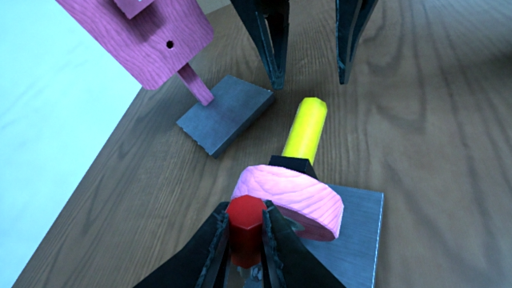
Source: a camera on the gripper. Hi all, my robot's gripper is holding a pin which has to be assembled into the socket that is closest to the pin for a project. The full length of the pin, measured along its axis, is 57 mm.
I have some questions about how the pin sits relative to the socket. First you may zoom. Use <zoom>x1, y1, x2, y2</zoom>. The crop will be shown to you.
<zoom>180, 188, 280, 288</zoom>
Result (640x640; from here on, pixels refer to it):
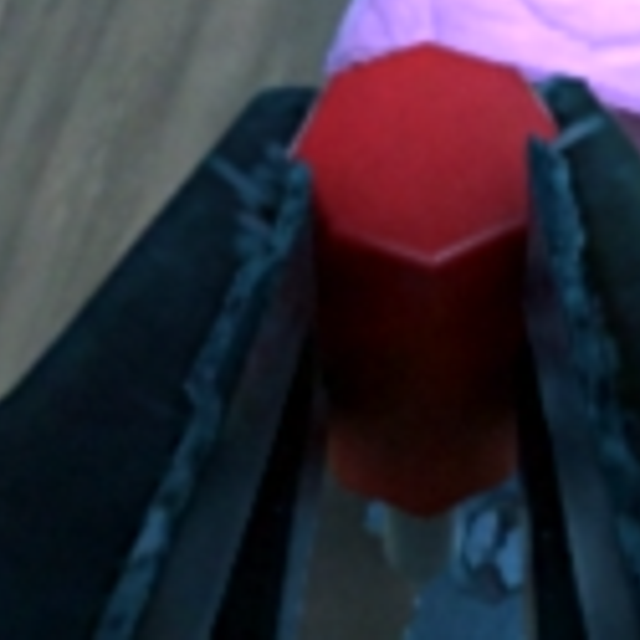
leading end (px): (419, 574)
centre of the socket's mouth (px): (493, 544)
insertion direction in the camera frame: [0.41, 0.57, 0.71]
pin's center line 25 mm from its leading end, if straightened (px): (259, 517)
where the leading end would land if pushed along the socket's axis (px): (489, 599)

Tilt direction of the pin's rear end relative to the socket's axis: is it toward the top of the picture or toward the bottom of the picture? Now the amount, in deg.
21.7° up

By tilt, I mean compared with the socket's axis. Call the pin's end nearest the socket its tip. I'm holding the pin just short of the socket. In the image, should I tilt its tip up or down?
Up

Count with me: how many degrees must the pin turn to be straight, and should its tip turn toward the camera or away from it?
20.2 degrees, toward the camera.

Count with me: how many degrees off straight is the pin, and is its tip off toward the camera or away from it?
20.2 degrees, away from the camera.

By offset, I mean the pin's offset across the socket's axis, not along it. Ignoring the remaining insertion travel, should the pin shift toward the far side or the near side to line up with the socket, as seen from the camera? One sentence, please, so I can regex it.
It should shift toward the far side.
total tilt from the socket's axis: 29.3°
